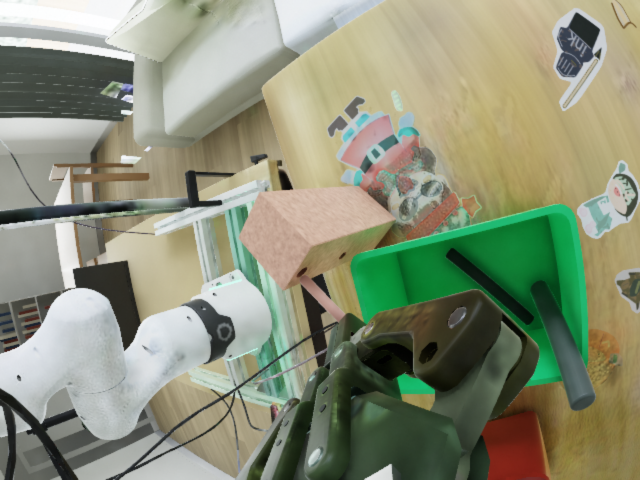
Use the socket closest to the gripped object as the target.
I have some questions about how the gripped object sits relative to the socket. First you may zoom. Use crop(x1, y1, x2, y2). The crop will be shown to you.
crop(260, 250, 360, 350)
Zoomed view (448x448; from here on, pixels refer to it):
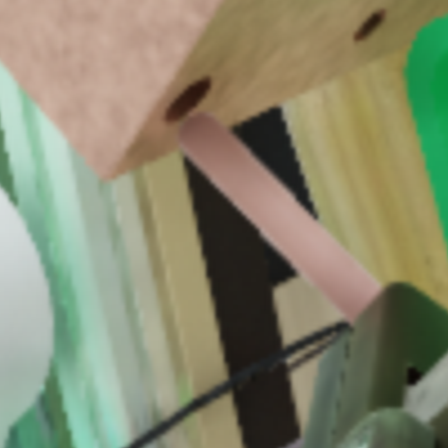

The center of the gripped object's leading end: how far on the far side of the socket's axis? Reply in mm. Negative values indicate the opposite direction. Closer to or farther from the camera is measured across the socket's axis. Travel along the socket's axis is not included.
+1.8

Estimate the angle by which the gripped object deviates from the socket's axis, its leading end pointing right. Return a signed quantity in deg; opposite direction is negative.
-1
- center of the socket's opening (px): (187, 100)
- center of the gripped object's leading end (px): (187, 121)
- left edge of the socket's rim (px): (163, 122)
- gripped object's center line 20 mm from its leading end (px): (293, 231)
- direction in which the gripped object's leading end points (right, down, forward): [-0.68, -0.65, 0.35]
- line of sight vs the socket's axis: 72°
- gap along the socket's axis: 1.5 mm
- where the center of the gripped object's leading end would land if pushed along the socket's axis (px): (180, 113)
